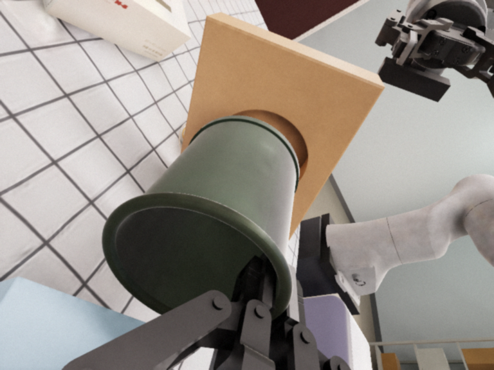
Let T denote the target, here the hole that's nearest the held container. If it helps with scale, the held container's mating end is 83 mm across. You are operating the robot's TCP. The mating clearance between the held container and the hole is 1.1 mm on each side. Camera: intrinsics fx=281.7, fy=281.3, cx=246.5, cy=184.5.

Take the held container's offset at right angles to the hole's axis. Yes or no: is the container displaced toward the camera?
Yes
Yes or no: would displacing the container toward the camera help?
No
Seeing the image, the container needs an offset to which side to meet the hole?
The right
